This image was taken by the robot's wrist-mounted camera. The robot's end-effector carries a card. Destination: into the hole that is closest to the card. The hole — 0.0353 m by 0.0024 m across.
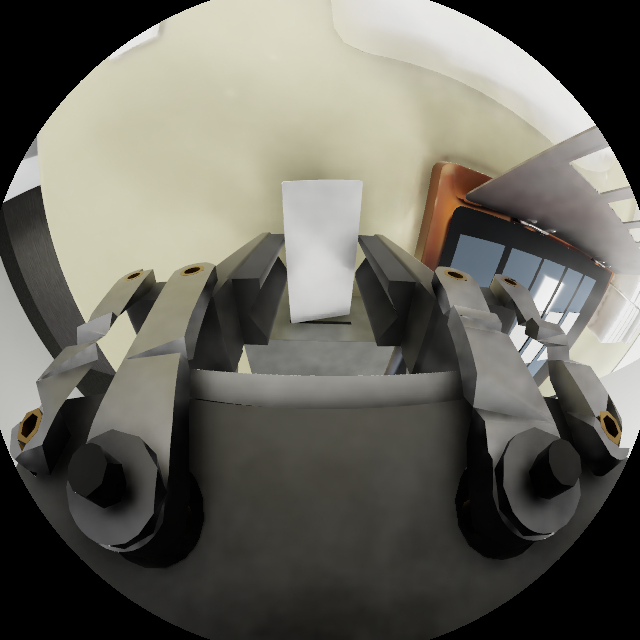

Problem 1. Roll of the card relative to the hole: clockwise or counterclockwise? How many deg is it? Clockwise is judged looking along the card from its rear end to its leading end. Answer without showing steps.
counterclockwise, 13.9°

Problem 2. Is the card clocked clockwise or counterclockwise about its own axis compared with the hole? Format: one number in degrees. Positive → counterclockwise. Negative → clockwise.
13.9

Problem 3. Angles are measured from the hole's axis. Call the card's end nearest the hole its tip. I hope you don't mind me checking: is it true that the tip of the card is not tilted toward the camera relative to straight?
Yes

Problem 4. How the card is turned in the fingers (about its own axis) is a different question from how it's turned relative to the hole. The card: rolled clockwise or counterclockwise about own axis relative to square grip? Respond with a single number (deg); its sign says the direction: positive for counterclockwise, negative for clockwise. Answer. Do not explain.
14.5

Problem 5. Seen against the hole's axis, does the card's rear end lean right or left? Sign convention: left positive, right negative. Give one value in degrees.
1.5

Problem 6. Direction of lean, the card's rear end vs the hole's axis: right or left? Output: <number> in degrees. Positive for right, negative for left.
-1.5

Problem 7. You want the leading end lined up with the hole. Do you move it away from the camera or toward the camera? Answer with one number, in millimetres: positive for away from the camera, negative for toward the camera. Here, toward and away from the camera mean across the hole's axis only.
-1.5

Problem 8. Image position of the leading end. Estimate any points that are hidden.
(320, 318)

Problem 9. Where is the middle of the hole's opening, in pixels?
(320, 322)

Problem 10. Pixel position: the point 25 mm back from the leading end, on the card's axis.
(321, 280)

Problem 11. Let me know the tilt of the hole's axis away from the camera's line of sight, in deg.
50.0°

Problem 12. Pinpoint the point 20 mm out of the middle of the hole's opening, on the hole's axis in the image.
(322, 292)

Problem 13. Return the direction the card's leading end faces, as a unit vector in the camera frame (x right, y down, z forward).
[-0.01, 0.75, 0.66]

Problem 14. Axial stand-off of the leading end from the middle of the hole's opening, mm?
1.9 mm

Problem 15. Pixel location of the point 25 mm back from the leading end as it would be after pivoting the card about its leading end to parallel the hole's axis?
(323, 279)

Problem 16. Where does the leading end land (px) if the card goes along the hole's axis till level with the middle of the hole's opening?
(320, 320)
